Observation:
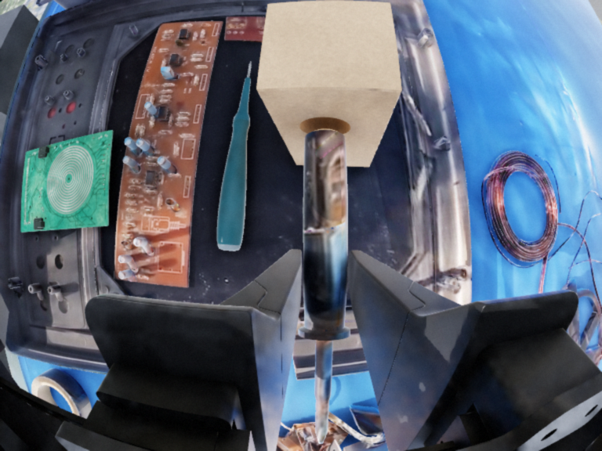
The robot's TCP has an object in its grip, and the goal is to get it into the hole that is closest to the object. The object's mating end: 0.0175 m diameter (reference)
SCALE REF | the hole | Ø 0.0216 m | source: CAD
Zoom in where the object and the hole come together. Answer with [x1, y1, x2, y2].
[200, 70, 430, 300]
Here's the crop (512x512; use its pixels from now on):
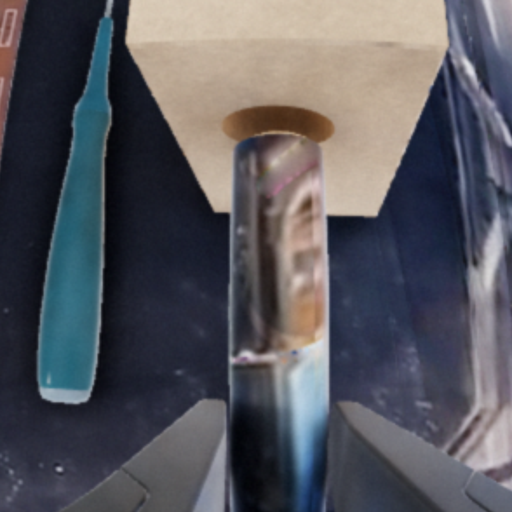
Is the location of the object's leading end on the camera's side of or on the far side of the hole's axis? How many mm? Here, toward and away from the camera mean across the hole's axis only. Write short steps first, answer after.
Leading end at (277, 147), hole at (277, 128)
Gap along the axis ≈ 3.6 mm
Pushed straight in, it lands at (277, 129)
Its miss has a component of 1.2 px away from the camera
Scale that way ≈ 1.96 px/mm
Offset = 1.2 / 1.96 = 0.6 mm
Answer: Far side, 0.6 mm
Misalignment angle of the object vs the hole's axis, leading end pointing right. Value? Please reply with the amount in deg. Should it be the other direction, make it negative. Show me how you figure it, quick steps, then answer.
Leading end at (277, 147)
50 mm back along its center line: (279, 414)
If it were straight, that would be at (268, 414)
The difference has a component of 10.2 px right
At about 5.69 px/mm, that's 10.2 / 5.69 = 1.8 mm
Its rear end leans asin(1.8 / 50) = 2° that way, so its leading end points left
Answer: -2
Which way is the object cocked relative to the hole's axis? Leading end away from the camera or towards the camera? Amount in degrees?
Away, 6 degrees
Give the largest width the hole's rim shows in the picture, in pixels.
114 px
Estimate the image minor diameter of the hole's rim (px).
43 px
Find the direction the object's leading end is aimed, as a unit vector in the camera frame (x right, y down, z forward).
[0.01, -0.99, 0.16]
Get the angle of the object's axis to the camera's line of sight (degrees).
63 degrees
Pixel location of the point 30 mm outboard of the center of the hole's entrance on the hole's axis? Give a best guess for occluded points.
(273, 283)
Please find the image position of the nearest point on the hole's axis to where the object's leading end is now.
(277, 146)
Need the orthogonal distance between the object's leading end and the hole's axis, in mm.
0.6 mm
